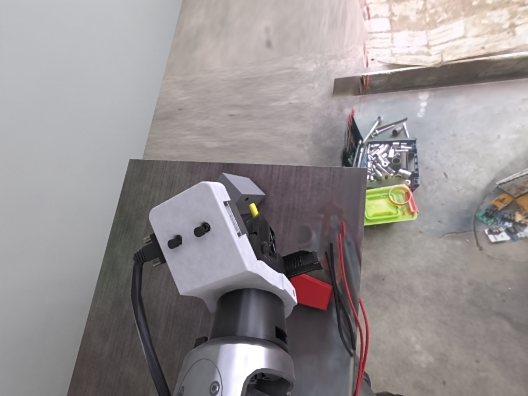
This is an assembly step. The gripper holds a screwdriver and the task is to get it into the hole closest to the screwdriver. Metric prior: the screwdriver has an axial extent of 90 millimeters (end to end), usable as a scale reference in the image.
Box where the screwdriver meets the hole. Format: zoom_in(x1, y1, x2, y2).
zoom_in(200, 150, 300, 250)
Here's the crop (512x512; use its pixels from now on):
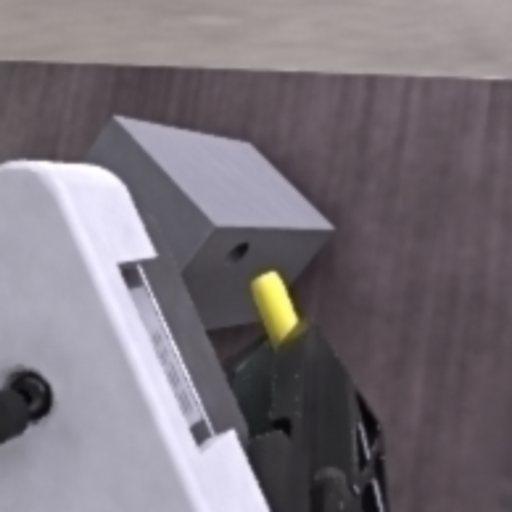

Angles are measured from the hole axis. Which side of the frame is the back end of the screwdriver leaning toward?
Left

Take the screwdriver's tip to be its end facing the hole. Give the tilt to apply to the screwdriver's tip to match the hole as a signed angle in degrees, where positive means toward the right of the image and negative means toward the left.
-21°

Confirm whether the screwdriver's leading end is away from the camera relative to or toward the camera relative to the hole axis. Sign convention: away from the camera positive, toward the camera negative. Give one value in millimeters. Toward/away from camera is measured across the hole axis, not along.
-11.6

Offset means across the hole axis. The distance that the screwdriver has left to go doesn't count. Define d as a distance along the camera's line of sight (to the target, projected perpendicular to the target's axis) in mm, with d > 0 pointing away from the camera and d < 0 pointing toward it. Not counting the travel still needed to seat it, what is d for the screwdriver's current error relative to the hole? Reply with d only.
-11.6

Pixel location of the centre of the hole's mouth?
[236, 254]

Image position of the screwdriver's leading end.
[263, 277]

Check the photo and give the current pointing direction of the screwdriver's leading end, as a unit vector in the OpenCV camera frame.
[-0.37, -0.91, 0.18]

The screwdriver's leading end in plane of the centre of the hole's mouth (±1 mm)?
no

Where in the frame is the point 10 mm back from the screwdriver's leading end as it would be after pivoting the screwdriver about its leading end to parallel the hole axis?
[288, 304]

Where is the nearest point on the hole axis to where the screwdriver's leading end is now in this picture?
[270, 291]

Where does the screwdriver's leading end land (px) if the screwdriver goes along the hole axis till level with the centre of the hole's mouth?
[227, 239]
